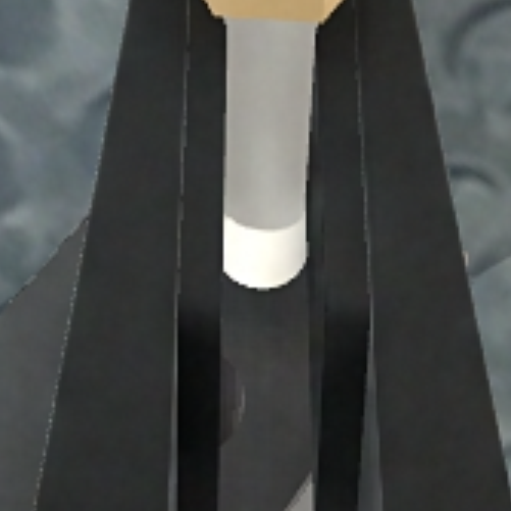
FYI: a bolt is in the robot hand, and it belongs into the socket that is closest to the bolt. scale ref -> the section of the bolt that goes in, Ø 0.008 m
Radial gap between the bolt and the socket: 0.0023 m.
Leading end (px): (261, 251)
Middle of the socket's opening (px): (172, 399)
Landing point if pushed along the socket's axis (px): (259, 303)
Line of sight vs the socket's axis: 35.1 deg
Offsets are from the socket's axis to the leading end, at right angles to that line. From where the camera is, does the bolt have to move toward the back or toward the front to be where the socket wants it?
front
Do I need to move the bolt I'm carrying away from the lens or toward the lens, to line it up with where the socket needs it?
I need to move it toward the lens.
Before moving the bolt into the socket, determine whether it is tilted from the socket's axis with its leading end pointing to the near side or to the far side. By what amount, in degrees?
Far side, 4.5 deg
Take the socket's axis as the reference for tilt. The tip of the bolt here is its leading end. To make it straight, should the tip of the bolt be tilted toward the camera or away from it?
The tip should be tilted 4.5° toward the camera.
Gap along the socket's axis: 7.3 mm
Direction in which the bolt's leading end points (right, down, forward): [-0.03, 0.73, 0.68]
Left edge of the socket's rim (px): (99, 398)
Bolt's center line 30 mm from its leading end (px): (270, 33)
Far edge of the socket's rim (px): (175, 339)
